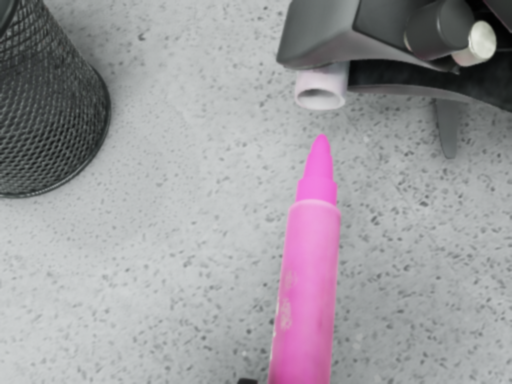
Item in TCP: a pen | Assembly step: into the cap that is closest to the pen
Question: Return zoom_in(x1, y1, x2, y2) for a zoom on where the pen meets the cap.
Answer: zoom_in(240, 50, 410, 220)
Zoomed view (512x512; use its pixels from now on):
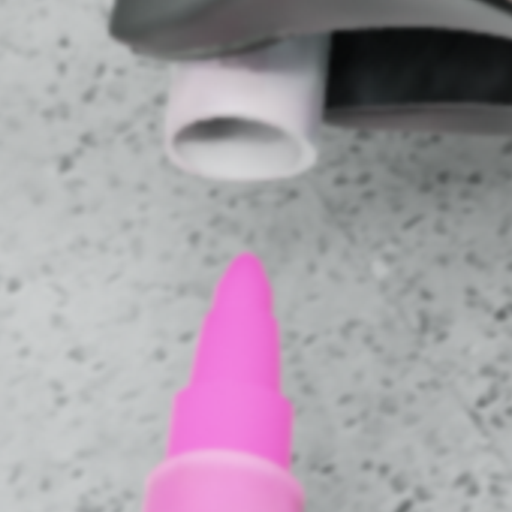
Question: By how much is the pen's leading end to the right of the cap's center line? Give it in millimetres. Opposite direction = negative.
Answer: 2.2
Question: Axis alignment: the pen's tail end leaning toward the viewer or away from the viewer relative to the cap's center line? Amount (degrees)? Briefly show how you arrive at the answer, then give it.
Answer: If it were straight, the pen would be seen about 67° from end-on
It's seen about 58° from end-on
Its tail end leans 67 - 58 = 9° toward the viewer, so its leading end points away from the viewer
=> toward, 9°
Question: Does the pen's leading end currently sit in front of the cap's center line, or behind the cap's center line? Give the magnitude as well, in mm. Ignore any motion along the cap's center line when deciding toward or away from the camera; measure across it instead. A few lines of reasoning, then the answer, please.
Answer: Leading end at [247, 254], cap at [237, 148]
Gap along the axis ≈ 7.5 mm
Pushed straight in, it lands at [255, 186]
Its miss has a component of 36.1 px away from the viewer
Scale that way ≈ 4.51 px/mm
Offset = 36.1 / 4.51 = 8.0 mm
=> behind, 8.0 mm
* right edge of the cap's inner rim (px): [302, 155]
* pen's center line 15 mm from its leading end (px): [234, 388]
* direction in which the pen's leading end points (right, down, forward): [0.13, -0.90, 0.42]
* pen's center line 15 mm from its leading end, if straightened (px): [230, 396]
